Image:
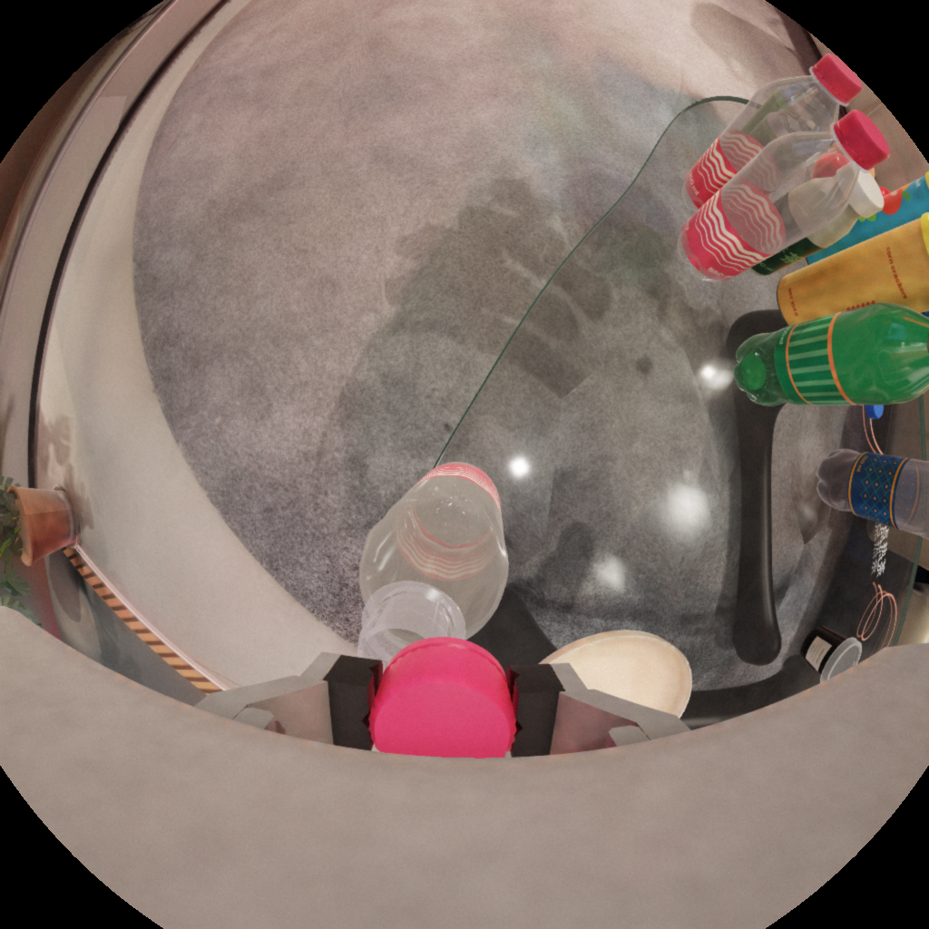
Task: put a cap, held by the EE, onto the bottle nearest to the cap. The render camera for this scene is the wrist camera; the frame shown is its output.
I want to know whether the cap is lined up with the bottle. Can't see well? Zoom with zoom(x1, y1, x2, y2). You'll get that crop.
zoom(310, 540, 660, 890)
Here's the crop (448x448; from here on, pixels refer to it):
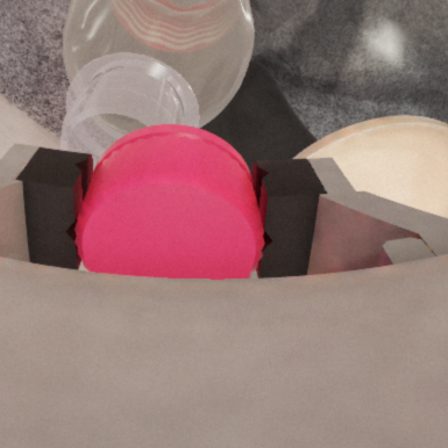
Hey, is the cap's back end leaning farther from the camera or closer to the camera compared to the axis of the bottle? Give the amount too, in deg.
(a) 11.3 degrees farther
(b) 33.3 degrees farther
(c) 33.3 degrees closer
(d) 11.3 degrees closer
d
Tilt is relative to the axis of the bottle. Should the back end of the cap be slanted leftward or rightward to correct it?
It should be slanted leftward.
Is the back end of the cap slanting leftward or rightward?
It slants rightward.
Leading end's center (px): (172, 195)
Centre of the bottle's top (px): (116, 155)
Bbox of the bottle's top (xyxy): [58, 105, 176, 199]
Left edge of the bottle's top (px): (59, 138)
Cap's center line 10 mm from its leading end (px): (170, 223)
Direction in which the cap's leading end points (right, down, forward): [-0.02, 0.07, 1.00]
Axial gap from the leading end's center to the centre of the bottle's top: 11.0 mm
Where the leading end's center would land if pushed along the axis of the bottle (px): (177, 162)
